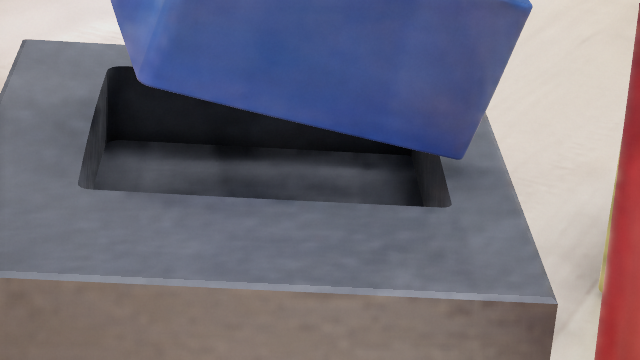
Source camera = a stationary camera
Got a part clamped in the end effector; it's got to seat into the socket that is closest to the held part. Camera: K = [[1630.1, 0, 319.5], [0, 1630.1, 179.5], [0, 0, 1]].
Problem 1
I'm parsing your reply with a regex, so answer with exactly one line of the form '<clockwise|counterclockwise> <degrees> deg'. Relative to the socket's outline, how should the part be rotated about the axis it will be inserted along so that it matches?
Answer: clockwise 13.1 deg
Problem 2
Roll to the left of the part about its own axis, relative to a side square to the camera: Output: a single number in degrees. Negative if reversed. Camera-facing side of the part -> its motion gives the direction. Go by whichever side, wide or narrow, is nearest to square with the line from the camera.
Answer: -20.7
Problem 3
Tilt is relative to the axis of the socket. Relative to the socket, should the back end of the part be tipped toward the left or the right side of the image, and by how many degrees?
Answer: Toward the left side, 16.7 degrees
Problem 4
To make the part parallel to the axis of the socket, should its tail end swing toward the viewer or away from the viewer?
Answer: Away
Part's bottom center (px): (269, 47)
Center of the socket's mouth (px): (264, 130)
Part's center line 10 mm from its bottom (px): (285, 8)
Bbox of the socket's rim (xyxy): [74, 65, 454, 208]
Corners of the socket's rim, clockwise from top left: (106, 65), (419, 82), (454, 208), (74, 189)
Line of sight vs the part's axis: 69.9 degrees
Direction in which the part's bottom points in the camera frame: [-0.36, 0.84, 0.40]
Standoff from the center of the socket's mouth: 19.9 mm
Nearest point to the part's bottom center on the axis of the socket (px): (269, 48)
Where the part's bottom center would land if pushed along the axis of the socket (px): (264, 129)
